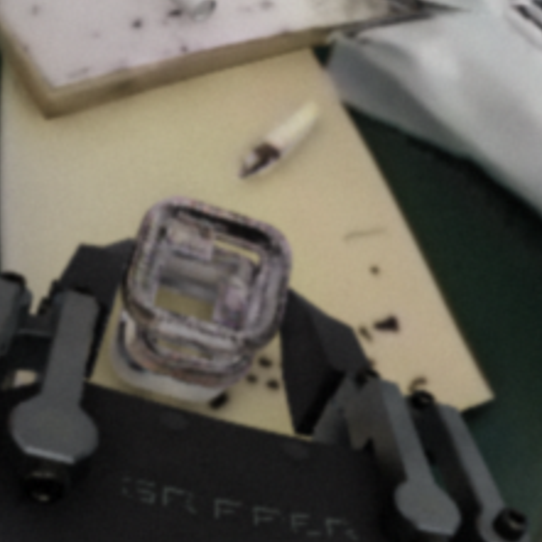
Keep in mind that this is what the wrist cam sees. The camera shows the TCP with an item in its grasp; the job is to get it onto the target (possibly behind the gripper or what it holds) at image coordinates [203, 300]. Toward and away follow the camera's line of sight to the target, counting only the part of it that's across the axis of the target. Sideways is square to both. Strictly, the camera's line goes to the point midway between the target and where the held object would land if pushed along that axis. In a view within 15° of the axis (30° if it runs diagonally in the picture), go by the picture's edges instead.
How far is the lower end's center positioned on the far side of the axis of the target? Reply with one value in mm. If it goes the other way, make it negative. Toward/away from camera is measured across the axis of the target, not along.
0.7
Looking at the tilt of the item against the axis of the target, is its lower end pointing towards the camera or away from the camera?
Away
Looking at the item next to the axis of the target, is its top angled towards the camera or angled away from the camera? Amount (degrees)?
Towards, 11 degrees
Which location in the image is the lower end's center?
[205, 280]
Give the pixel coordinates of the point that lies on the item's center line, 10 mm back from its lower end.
[212, 269]
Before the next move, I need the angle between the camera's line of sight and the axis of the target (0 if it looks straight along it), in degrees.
33 degrees
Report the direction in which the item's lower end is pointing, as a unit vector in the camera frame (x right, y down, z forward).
[-0.25, 0.47, 0.85]
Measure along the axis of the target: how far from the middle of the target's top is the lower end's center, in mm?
9.4 mm
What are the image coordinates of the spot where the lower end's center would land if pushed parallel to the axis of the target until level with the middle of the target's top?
[197, 295]
